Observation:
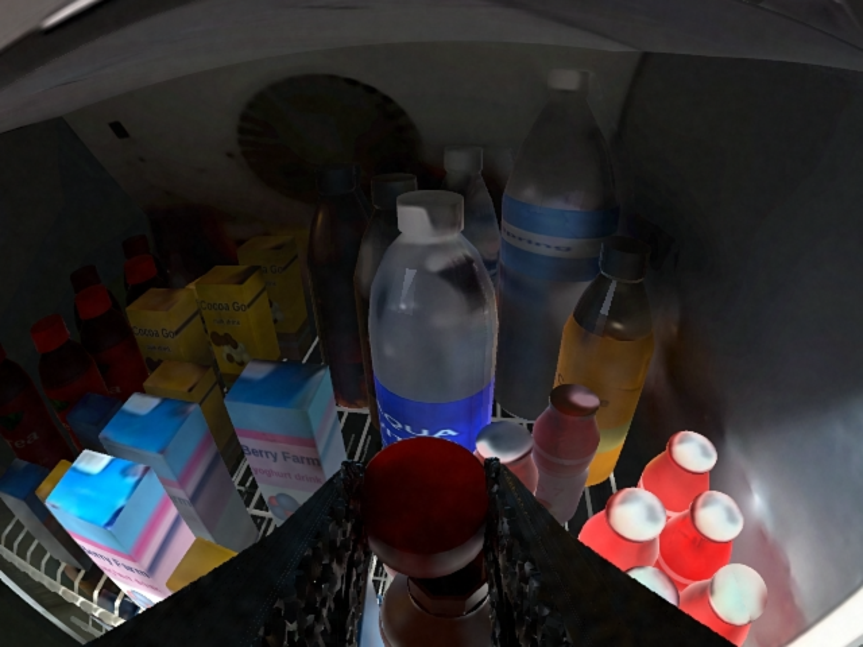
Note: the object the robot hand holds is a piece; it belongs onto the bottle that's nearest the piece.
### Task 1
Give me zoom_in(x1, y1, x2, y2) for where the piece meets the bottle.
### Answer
zoom_in(300, 410, 530, 640)
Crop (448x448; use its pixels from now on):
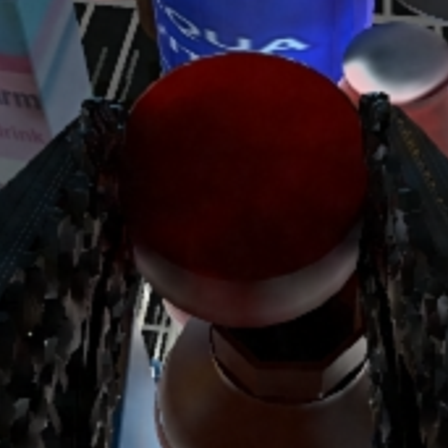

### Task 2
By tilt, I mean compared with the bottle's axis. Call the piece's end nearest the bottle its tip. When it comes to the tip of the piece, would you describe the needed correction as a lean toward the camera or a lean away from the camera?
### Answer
Toward

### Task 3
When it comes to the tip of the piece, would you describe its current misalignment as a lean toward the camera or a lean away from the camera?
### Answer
Away

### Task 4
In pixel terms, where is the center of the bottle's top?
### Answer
[291, 301]

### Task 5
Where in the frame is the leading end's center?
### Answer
[246, 210]

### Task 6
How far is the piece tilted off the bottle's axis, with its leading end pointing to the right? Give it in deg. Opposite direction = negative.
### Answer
0

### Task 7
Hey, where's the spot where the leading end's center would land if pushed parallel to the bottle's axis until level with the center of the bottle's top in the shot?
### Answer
[251, 310]

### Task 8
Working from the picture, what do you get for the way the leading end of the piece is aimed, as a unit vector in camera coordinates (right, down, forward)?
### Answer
[0.01, 0.74, 0.68]

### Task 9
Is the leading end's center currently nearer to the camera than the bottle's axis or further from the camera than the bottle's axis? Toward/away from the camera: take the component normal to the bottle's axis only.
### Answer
Nearer

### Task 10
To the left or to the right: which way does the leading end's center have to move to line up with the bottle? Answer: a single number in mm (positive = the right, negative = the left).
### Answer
6
